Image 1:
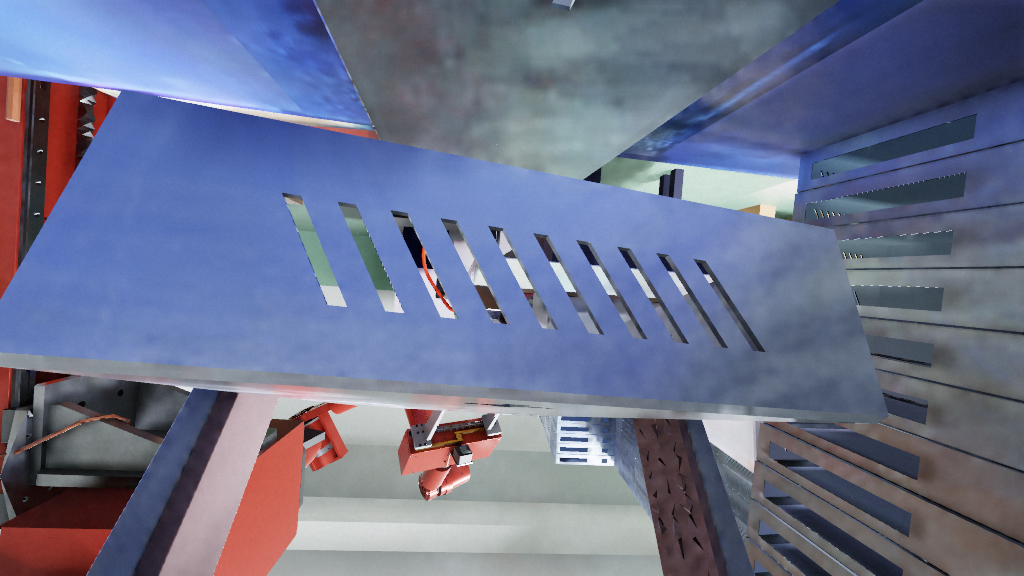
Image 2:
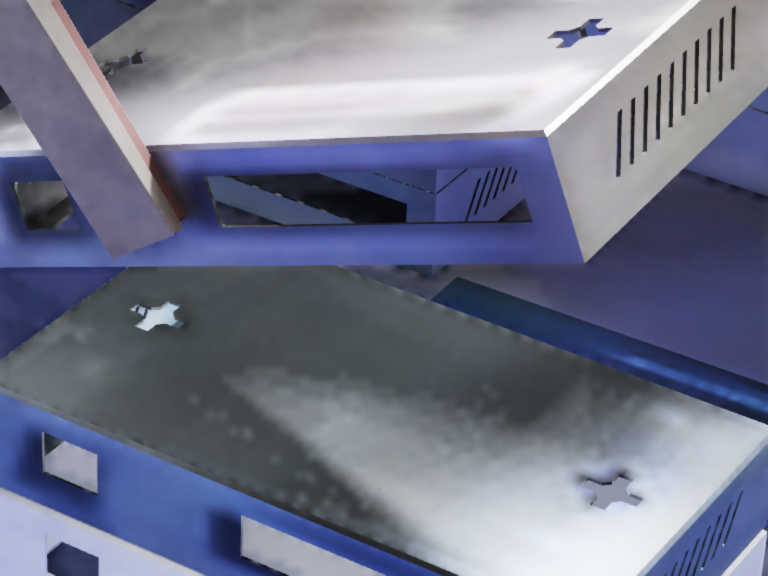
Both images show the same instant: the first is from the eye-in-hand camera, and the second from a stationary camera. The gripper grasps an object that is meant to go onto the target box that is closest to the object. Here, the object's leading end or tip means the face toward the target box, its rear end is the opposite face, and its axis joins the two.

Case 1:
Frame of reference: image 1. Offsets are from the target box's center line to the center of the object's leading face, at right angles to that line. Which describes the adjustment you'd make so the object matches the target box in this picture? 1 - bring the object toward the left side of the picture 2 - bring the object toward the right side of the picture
2
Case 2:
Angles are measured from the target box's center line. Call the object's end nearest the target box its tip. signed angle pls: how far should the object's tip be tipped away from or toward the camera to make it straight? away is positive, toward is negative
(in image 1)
-21°
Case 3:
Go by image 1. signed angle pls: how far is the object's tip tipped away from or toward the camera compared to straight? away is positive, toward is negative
+21°
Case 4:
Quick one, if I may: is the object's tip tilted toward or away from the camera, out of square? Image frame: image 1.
Away
